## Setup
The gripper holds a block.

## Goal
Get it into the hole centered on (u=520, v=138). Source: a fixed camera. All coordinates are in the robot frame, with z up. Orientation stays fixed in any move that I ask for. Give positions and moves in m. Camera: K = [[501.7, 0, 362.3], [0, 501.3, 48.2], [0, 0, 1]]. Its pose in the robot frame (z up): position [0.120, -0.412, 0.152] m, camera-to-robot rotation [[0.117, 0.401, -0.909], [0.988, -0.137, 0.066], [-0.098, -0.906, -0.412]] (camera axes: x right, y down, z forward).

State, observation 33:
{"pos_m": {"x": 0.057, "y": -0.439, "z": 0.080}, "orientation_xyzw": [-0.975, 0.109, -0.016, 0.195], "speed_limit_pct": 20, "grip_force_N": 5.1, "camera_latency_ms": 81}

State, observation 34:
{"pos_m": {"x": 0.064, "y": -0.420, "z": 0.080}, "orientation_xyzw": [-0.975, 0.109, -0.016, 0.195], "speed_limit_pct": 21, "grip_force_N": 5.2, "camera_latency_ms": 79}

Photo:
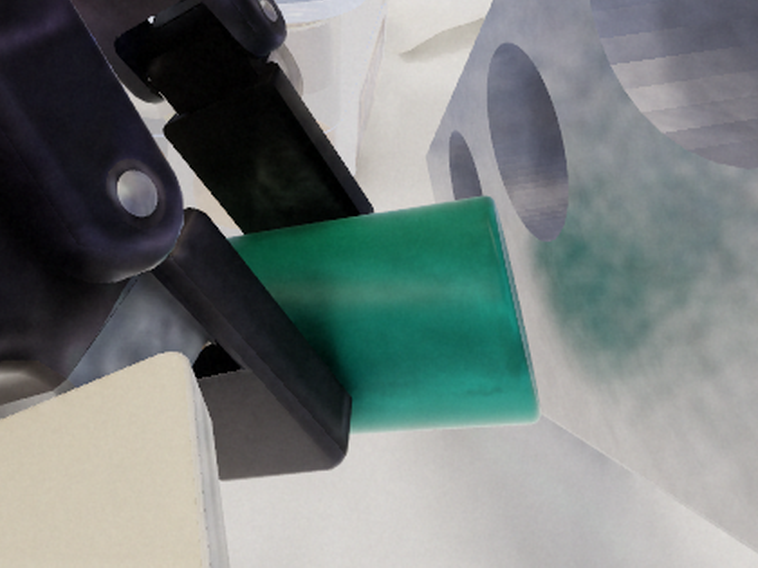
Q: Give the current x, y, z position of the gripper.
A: {"x": 0.064, "y": -0.420, "z": 0.080}

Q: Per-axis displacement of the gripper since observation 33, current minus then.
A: {"x": 0.007, "y": 0.019, "z": 0.000}

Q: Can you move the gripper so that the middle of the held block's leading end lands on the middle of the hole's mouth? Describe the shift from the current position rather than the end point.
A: {"x": -0.015, "y": 0.006, "z": 0.016}

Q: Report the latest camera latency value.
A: 79 ms
